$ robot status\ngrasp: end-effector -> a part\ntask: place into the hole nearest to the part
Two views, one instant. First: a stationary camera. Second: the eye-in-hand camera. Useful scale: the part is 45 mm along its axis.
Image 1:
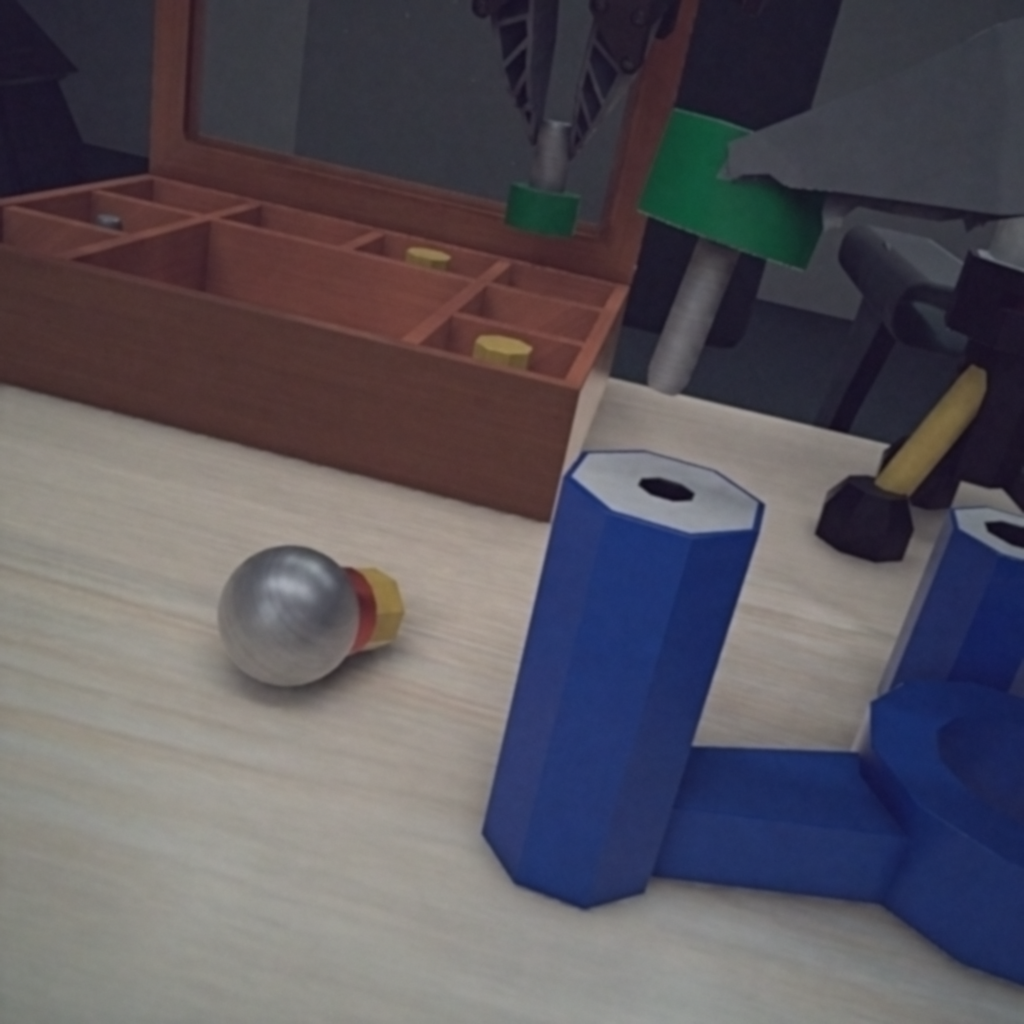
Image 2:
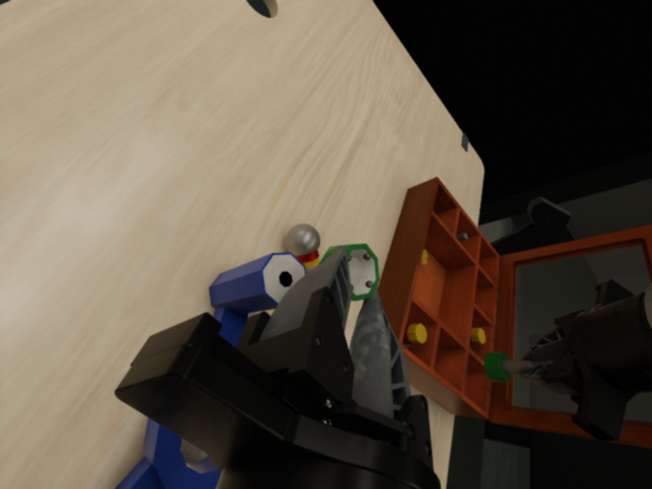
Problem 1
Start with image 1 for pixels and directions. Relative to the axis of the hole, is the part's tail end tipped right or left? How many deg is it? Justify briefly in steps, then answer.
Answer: Leading end at (662, 390)
30 mm back along its center line: (726, 228)
If it were straight, that would be at (705, 224)
The difference has a component of 21.0 px right
At about 5.9 px/mm, that's 21.0 / 5.9 = 3.6 mm
Its tail end leans asin(3.6 / 30) = 7° that way, so its leading end points left
Answer: right, 7°

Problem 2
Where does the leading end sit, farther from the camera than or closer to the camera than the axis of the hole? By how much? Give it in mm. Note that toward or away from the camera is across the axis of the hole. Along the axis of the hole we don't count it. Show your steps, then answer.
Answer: Image 1: leading end at (662, 390), hole at (666, 489)
Image 2: leading end at (308, 272), hole at (285, 279)
Let g be the gap along the axis, d the offset away from image 1's camera, and s the offset to the right in image 1
s ≈ -5.4 mm
In image 1 it looks 17.0 mm out along the axis: 0.93 g + 0.36 d + 0.01 s = 17.0
In image 2 it looks -0.5 mm across the axis (down is positive): 0.74 d + 0.67 s = -0.5
Solving: g = 16.7 mm, d = 4.2 mm
Answer: farther, 4.2 mm

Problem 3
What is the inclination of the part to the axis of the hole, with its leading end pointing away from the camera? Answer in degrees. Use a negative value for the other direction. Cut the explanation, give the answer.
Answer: -6
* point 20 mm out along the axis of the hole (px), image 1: (694, 386)
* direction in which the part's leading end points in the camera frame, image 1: [-0.32, 0.89, 0.32]
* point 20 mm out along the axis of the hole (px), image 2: (304, 274)
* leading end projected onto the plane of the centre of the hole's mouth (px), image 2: (293, 276)
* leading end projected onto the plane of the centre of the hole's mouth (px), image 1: (640, 474)

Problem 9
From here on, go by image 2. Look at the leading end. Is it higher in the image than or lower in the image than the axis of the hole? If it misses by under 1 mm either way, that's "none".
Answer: none
